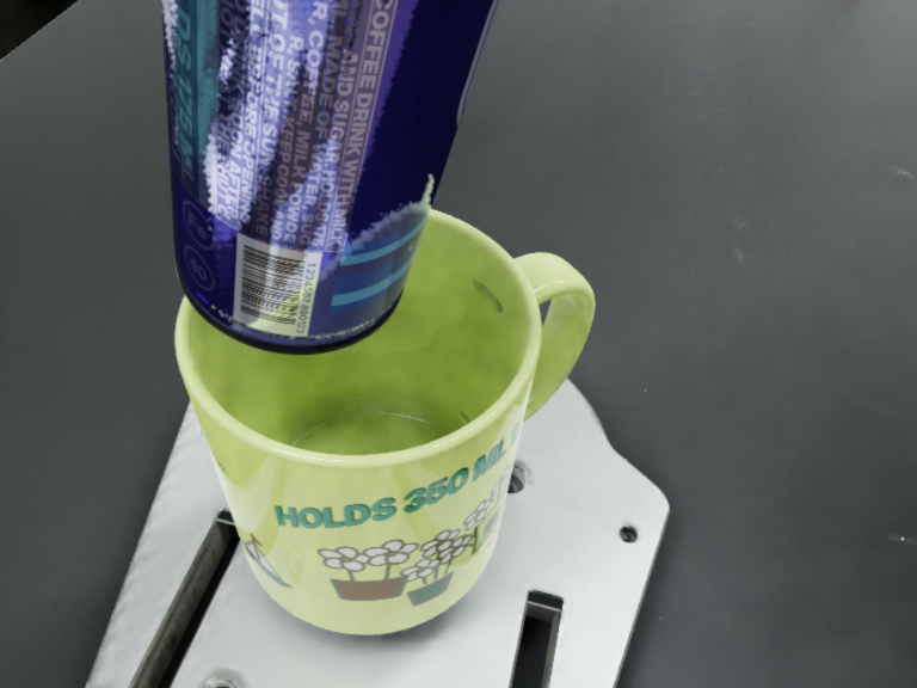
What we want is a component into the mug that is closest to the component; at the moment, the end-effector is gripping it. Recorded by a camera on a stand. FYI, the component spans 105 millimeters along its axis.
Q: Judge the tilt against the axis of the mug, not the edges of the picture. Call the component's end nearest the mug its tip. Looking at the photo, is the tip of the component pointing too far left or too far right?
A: It's pointing too far left.

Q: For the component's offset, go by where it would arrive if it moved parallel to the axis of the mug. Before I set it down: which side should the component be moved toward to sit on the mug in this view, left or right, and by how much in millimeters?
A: Right, 14.7 millimeters

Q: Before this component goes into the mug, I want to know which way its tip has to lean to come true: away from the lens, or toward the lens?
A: Toward the lens

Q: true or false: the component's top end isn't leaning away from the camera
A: true

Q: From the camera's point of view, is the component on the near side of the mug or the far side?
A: The far side.

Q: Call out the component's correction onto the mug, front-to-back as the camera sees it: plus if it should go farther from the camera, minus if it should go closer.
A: -8.3 mm

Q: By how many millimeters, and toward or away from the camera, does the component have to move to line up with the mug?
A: 8.3 mm toward the camera.
